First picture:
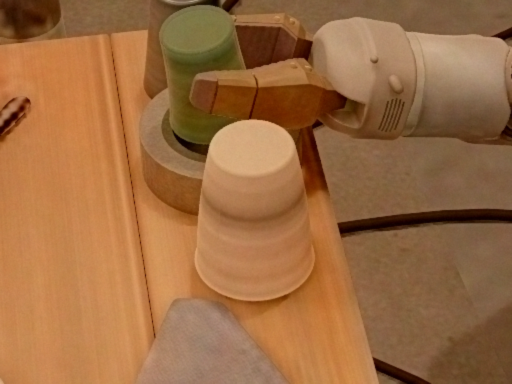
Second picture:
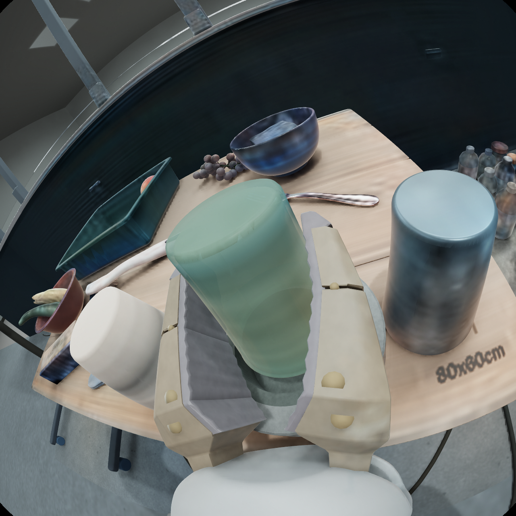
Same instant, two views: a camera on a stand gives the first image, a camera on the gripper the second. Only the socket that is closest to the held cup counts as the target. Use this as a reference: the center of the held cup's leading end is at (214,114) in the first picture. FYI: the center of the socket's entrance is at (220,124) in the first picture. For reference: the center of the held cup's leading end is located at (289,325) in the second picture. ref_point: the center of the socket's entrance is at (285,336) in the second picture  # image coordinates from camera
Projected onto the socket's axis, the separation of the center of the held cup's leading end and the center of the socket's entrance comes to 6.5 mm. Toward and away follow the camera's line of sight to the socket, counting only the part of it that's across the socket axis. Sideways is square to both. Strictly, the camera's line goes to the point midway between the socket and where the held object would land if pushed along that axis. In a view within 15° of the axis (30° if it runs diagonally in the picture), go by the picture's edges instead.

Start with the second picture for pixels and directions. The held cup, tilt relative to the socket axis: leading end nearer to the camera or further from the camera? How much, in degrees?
6° nearer
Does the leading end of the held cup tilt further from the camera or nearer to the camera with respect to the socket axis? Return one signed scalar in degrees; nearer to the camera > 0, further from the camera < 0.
6
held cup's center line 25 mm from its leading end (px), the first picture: (209,89)
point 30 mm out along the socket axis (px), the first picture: (219,94)
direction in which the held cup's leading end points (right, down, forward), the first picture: [0.14, 0.71, 0.69]
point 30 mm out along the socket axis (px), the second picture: (265,314)
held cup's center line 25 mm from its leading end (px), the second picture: (274,301)
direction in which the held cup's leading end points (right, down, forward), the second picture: [0.43, 0.72, 0.55]
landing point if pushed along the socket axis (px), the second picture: (293,330)
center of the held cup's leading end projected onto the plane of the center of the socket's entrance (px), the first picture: (215,120)
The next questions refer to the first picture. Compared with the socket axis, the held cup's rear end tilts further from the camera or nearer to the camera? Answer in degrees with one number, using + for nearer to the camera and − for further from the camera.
1
